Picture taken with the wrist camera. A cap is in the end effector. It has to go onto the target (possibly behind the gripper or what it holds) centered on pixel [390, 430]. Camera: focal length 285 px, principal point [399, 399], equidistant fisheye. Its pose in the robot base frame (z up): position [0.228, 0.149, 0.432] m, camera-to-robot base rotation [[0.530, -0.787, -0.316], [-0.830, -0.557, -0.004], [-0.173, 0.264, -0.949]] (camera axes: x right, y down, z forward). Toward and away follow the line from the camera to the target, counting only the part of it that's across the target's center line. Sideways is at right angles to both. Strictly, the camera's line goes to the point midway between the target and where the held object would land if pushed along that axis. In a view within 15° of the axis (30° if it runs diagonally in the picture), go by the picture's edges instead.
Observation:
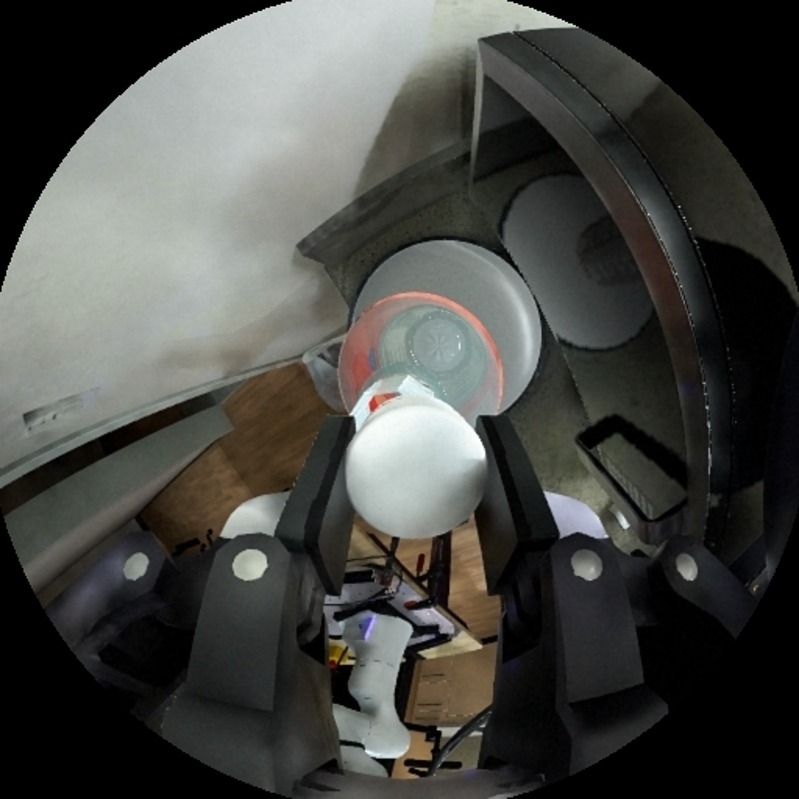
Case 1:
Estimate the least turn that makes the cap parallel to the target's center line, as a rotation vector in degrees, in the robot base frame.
[-1, -13, 0]
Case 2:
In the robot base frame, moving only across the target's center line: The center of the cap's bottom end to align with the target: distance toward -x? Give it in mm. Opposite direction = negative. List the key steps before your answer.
Move to the right ≈ -8.3 mm, along [0.21, -0.98, 0.00]
Move further from the camera ≈ -1.3 mm, along [-0.98, -0.21, 0.00]
x: -8.3 × 0.21 + -1.3 × -0.98 = -0.5 mm
=> 0.5
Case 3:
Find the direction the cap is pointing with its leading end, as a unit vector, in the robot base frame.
[-0.22, 0.01, -0.98]
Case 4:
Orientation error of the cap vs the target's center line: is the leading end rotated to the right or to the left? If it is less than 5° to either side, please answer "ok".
ok
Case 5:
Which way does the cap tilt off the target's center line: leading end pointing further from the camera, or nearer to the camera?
further
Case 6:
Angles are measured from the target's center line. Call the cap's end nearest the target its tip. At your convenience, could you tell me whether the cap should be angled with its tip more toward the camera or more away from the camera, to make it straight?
Toward
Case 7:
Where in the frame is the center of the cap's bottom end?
[414, 451]
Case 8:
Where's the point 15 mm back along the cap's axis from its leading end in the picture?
[414, 470]
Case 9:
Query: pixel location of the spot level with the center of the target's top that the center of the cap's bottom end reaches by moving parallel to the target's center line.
[416, 445]
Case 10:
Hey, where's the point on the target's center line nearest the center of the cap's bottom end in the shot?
[387, 436]
